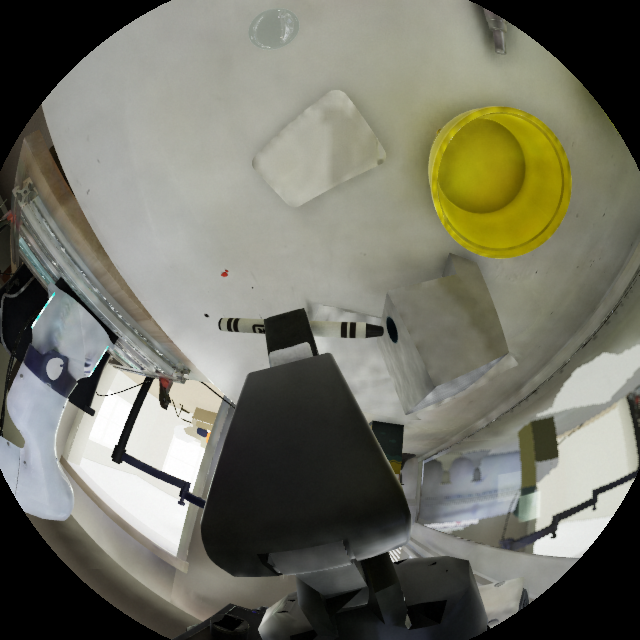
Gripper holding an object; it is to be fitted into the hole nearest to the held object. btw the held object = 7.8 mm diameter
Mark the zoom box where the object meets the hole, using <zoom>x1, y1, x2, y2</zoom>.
<zoom>310, 270, 420, 380</zoom>
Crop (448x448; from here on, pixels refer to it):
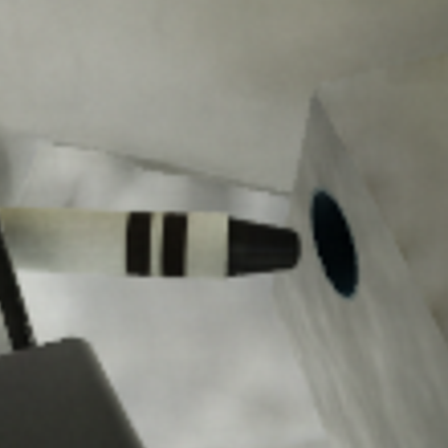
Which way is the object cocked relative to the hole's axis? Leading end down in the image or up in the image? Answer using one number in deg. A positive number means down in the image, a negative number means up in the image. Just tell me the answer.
+18
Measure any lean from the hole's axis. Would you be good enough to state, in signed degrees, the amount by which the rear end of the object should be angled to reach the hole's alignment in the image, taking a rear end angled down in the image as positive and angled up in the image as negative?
+18°
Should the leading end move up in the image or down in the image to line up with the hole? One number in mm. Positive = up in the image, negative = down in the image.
-0.5
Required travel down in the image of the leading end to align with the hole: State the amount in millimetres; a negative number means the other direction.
+0.5
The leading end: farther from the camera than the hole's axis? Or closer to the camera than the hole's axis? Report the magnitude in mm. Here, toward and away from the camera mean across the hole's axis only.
5.1 mm farther
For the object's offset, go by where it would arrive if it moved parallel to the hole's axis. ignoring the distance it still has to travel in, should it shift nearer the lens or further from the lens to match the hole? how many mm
nearer the lens, 5.1 mm
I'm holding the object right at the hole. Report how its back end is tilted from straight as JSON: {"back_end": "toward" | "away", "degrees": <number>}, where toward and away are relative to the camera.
{"back_end": "away", "degrees": 13}
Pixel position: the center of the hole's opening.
(333, 244)
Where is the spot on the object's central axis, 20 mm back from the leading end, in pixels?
(132, 243)
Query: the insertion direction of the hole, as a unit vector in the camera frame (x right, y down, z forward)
[0.96, -0.25, 0.07]
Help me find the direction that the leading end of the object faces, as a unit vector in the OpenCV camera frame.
[0.98, 0.03, -0.19]
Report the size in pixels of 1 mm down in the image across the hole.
8.7
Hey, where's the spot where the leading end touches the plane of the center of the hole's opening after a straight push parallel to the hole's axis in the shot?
(318, 244)
